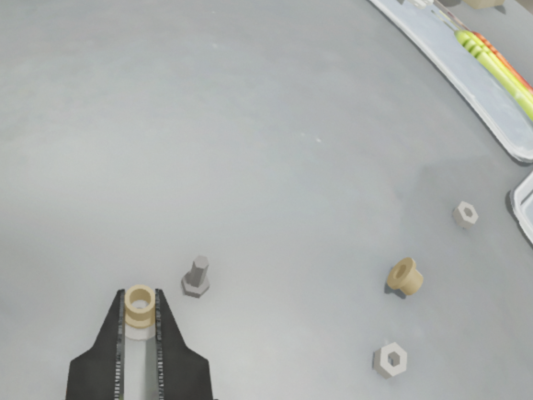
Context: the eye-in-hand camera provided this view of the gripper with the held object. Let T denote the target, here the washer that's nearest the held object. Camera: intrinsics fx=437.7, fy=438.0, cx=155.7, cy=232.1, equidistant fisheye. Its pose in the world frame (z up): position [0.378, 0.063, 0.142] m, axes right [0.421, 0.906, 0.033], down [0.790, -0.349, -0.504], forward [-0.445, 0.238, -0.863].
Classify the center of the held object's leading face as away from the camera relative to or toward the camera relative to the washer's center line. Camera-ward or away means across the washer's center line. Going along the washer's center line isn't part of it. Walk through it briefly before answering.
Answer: Bottom at [140, 309], washer at [138, 316]
Gap along the axis ≈ 1.4 mm
Pushed straight on, it lands at [140, 310]
Its miss has a component of 6.2 px away from the camera
Scale that way ≈ 2.79 px/mm
Offset = 6.2 / 2.79 = 2.2 mm
Final answer: Away
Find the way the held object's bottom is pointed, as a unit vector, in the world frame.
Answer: [0.03, -0.01, -1.00]
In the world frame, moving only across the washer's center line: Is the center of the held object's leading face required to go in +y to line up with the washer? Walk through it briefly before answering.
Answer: Move right ≈ -0.6 mm, along [0.40, 0.92, 0.00]
Move away from the camera ≈ -2.2 mm, along [-0.92, 0.40, 0.00]
y: -0.6 × 0.92 + -2.2 × 0.4 = -1.4 mm
Final answer: No
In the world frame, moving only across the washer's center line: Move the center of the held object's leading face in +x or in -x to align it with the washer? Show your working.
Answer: Move right ≈ -0.6 mm, along [0.40, 0.92, 0.00]
Move away from the camera ≈ -2.2 mm, along [-0.92, 0.40, 0.00]
x: -0.6 × 0.4 + -2.2 × -0.92 = 1.8 mm
Final answer: +x
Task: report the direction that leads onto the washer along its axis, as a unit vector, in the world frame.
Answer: [0.00, 0.00, -1.00]
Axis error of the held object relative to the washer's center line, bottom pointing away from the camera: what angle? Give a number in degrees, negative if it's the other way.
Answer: -2
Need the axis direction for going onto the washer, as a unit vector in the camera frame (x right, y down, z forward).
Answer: [-0.03, 0.50, 0.86]
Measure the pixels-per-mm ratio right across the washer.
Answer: 3.0
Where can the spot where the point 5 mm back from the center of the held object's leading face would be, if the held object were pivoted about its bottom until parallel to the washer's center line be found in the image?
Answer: [140, 303]
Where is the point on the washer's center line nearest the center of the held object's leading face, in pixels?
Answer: [138, 315]
